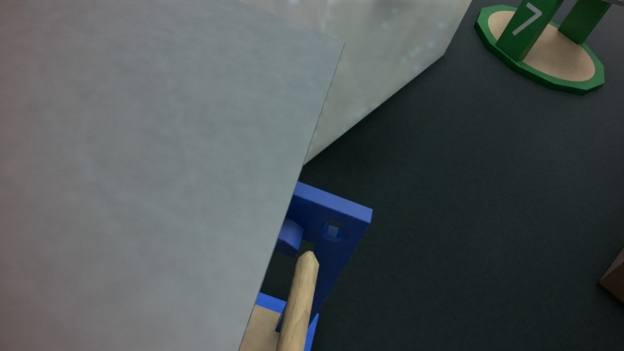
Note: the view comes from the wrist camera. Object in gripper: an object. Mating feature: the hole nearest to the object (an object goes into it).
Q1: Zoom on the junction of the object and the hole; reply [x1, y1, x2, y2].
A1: [260, 180, 410, 330]
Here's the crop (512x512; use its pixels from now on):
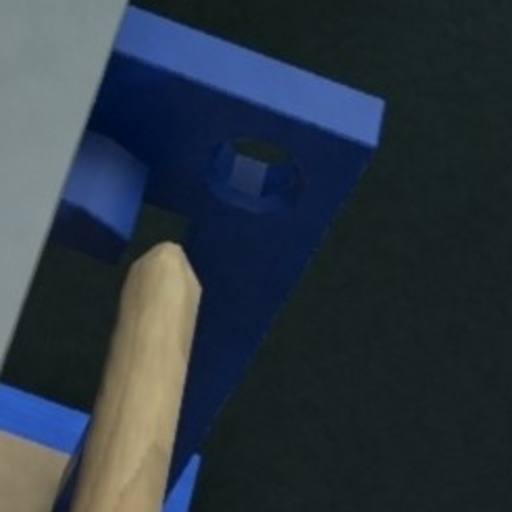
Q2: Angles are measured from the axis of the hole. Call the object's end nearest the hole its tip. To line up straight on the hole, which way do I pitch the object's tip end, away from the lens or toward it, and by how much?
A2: Toward the lens, 12°
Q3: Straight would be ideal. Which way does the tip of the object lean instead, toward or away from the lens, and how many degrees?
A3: Away from the lens, 12°
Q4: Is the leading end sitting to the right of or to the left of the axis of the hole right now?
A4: Left
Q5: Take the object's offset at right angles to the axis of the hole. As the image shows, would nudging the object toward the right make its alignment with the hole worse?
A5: No
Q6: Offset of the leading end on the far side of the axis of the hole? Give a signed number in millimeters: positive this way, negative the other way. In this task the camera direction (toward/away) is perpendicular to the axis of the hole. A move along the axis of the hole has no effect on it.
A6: +2.7
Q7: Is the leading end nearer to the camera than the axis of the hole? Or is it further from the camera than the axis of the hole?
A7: Further
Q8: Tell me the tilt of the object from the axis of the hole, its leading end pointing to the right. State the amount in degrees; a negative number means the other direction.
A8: -3
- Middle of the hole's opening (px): (254, 175)
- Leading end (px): (169, 253)
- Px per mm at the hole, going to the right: 8.7
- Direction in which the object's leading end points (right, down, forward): [0.13, -0.51, 0.85]
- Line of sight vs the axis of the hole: 49°
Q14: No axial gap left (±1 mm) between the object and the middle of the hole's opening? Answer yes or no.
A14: No
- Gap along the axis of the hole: 12.1 mm
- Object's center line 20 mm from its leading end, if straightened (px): (127, 399)
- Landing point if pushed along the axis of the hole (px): (191, 173)
